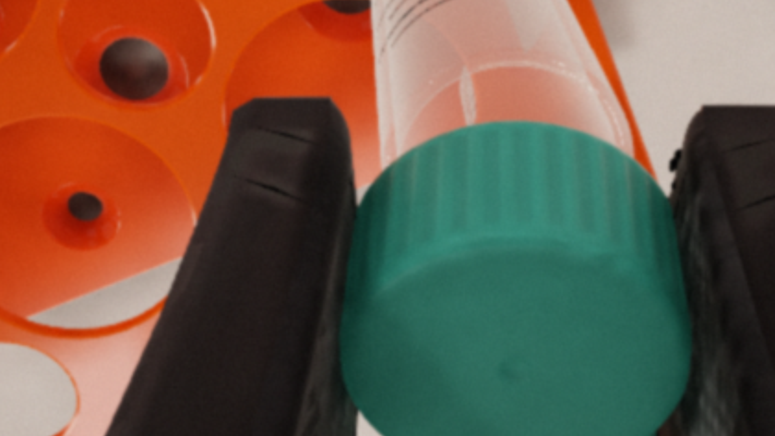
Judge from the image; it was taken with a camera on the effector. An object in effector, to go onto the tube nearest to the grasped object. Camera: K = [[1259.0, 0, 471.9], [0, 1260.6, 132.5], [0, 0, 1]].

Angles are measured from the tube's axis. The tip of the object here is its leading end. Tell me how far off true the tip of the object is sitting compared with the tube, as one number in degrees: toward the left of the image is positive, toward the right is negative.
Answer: -8°

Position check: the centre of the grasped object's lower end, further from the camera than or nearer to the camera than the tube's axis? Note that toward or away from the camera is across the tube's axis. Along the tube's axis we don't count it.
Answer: Further

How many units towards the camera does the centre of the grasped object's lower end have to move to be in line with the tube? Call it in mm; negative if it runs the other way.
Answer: 4.7

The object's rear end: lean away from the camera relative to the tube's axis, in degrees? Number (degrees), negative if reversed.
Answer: 10

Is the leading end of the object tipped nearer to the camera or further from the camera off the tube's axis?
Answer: Nearer

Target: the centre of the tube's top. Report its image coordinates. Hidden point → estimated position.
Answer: [508, 168]

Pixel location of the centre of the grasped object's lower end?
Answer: [513, 251]

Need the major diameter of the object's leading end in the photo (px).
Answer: 329

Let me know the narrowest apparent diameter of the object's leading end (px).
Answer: 247

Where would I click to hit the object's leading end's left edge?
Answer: [354, 275]

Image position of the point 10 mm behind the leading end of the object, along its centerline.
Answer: [516, 364]

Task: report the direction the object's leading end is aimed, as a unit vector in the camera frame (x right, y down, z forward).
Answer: [0.01, -0.59, 0.81]

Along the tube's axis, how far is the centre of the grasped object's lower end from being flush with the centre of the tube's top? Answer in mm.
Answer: 2.5 mm

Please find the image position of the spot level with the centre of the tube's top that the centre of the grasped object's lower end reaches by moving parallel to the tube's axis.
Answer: [509, 232]

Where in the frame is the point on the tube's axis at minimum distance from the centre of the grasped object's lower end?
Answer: [513, 185]
